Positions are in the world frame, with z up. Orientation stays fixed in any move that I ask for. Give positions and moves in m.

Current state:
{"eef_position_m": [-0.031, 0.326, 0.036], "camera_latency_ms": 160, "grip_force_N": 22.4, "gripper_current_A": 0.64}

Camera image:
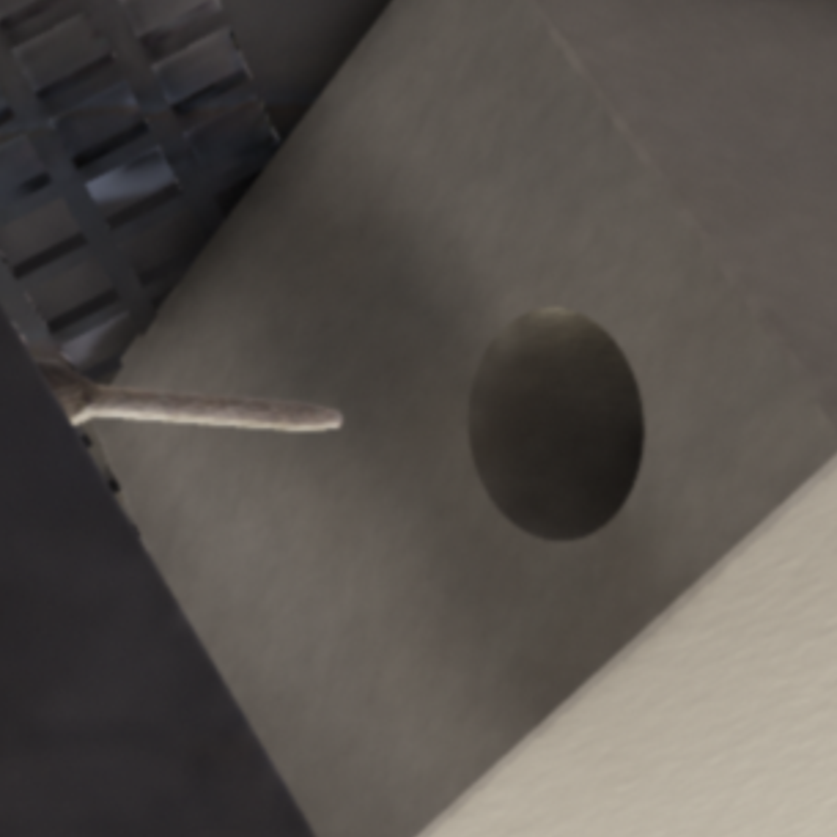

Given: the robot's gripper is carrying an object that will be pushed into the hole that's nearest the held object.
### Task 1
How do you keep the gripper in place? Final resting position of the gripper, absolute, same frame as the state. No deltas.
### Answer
[-0.031, 0.326, 0.036]
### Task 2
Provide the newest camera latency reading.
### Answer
160 ms
